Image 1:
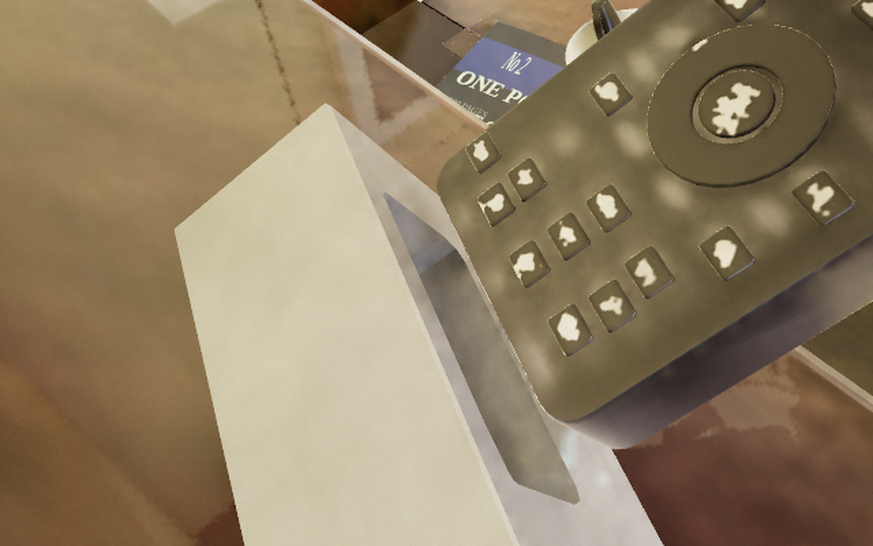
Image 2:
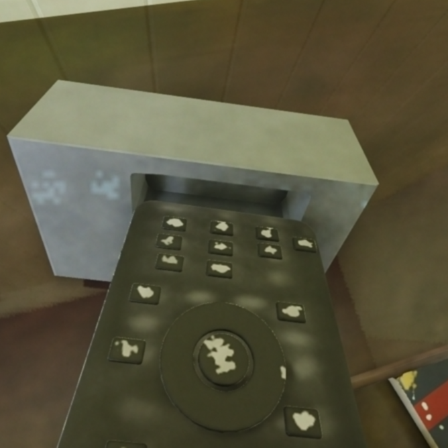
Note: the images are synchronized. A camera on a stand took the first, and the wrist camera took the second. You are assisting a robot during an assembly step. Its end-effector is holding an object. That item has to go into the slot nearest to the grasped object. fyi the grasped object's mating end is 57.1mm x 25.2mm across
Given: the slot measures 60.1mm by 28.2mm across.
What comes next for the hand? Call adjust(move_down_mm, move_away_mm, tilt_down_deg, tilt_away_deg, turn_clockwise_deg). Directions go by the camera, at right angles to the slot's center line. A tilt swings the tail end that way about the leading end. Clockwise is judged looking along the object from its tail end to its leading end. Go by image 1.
adjust(0.7, -3.0, 0, 1, -1)
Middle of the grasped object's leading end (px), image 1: (514, 312)
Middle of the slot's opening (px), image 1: (478, 341)
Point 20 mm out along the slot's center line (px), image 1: (573, 275)
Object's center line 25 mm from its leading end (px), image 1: (634, 228)
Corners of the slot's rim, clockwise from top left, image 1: (379, 187), (457, 247), (587, 509), (510, 481)
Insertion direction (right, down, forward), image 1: [-0.78, 0.57, 0.26]
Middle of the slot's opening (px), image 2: (216, 212)
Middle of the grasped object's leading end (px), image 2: (221, 233)
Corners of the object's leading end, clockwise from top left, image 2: (144, 197), (307, 219), (287, 263), (144, 245)
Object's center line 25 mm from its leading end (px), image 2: (218, 296)
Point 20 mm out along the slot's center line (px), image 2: (214, 257)
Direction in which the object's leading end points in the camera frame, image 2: [0.05, -0.67, 0.74]
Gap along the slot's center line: 7.4 mm
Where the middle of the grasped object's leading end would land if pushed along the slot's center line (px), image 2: (222, 217)
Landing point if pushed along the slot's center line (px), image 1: (480, 335)
